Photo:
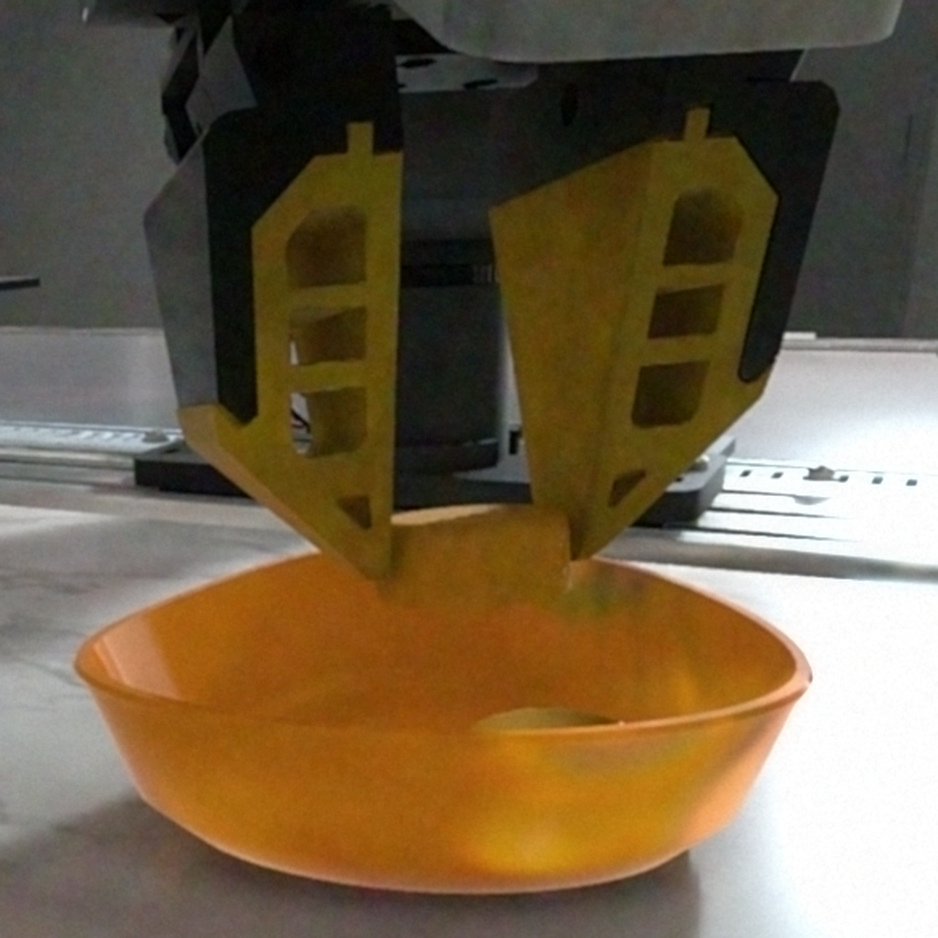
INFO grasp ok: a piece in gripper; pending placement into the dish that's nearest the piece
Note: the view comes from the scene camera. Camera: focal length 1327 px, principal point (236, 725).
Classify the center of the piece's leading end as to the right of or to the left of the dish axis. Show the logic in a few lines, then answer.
Lower end at (471, 592), dish at (431, 623)
Gap along the axis ≈ 6.5 mm
Pushed straight in, it lands at (470, 632)
Its miss has a component of 38.8 px right
Scale that way ≈ 6.32 px/mm
Offset = 38.8 / 6.32 = 6.1 mm
=> Right
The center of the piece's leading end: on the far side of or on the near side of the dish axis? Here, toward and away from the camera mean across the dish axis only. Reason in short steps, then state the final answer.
Lower end at (471, 592), dish at (431, 623)
Gap along the axis ≈ 6.5 mm
Pushed straight in, it lands at (470, 632)
Its miss has a component of 7.9 px to the near side
Scale that way ≈ 1.86 px/mm
Offset = 7.9 / 1.86 = 4.2 mm
=> Near side
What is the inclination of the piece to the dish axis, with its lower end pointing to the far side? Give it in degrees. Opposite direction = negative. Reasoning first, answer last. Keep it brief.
If it were straight, the piece would be seen about 74° from end-on
It's seen about 81° from end-on
Its rear end leans 81 - 74 = 7° to the far side, so its lower end points to the near side
=> -7
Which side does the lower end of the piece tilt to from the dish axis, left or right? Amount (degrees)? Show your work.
Lower end at (471, 592)
10 mm back along its center line: (469, 528)
If it were straight, that would be at (474, 529)
The difference has a component of 4.9 px left
At about 6.58 px/mm, that's 4.9 / 6.58 = 0.7 mm
Its rear end leans asin(0.7 / 10) = 4° that way, so its lower end points right
=> Right, 4 deg
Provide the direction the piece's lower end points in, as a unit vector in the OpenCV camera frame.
[0.08, 0.97, 0.24]
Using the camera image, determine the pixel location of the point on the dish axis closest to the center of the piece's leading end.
(432, 584)
